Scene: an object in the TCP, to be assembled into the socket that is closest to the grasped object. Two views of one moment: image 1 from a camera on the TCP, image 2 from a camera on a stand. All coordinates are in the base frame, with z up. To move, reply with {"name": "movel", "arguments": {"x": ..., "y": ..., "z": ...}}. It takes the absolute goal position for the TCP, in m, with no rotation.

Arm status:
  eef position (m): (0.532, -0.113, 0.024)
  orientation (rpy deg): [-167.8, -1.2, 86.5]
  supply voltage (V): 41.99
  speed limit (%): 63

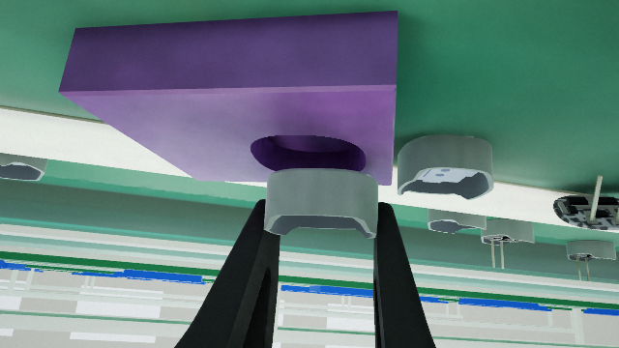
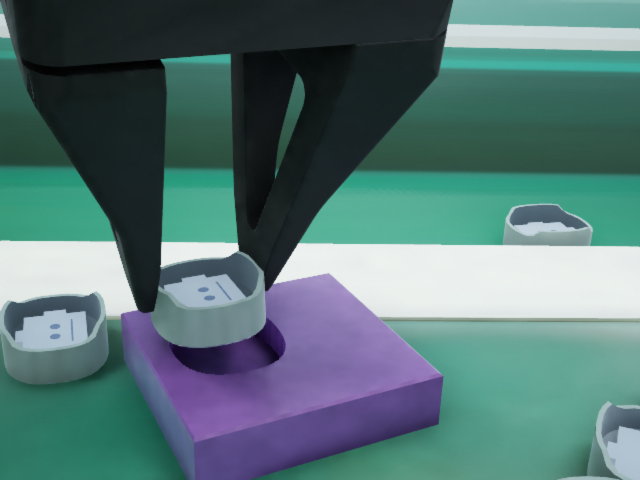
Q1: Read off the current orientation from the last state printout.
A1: [-167.8, -1.2, 86.5]
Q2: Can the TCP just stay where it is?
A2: {"name": "movel", "arguments": {"x": 0.532, "y": -0.113, "z": 0.024}}
